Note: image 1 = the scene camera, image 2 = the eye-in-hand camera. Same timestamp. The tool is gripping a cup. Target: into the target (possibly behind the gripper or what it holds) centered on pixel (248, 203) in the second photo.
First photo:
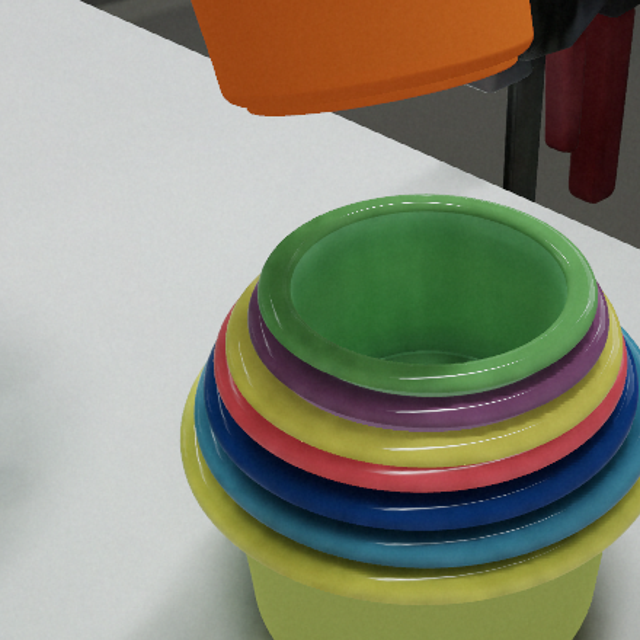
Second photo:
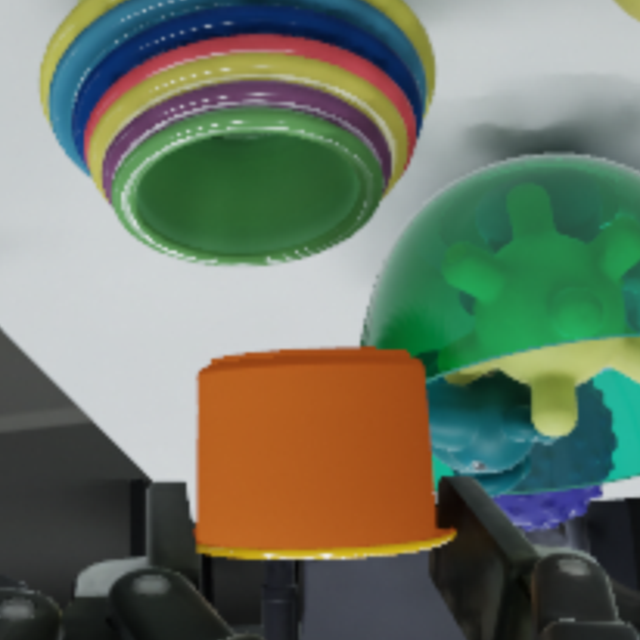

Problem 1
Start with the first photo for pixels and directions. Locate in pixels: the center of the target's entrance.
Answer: (430, 273)

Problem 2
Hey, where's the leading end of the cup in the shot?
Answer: (383, 83)

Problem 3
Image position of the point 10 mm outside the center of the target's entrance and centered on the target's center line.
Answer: (430, 219)

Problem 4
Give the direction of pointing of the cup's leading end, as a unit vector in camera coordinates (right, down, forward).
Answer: [0.16, 0.90, 0.40]

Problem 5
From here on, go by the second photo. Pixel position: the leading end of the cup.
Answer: (309, 357)

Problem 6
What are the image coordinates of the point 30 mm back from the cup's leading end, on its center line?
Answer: (315, 519)

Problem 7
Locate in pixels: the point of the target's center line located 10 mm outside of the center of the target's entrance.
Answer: (252, 245)

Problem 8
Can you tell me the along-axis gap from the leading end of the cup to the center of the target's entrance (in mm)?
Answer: 35.1 mm

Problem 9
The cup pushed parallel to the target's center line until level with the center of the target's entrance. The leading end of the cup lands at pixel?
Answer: (294, 198)

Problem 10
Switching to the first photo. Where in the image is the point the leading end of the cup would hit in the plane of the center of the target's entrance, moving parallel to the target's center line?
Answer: (388, 295)

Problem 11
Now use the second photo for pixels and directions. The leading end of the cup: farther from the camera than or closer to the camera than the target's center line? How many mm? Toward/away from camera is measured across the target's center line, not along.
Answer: closer, 0.5 mm

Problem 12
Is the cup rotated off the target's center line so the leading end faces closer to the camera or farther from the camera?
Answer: closer

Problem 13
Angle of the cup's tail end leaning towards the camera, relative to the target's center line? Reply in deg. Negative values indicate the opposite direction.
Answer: -19

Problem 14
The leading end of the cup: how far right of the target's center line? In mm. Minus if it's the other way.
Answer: 9.2

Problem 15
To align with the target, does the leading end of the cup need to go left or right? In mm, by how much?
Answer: left, 9.2 mm

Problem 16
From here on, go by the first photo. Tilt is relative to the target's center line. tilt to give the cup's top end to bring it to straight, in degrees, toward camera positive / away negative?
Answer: +16°

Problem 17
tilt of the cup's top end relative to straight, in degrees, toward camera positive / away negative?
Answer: -16°

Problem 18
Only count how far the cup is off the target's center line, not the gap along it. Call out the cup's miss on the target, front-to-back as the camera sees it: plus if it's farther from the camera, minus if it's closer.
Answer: -6.4 mm

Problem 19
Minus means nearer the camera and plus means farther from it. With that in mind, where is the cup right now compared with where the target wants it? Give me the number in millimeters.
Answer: -6.4 mm
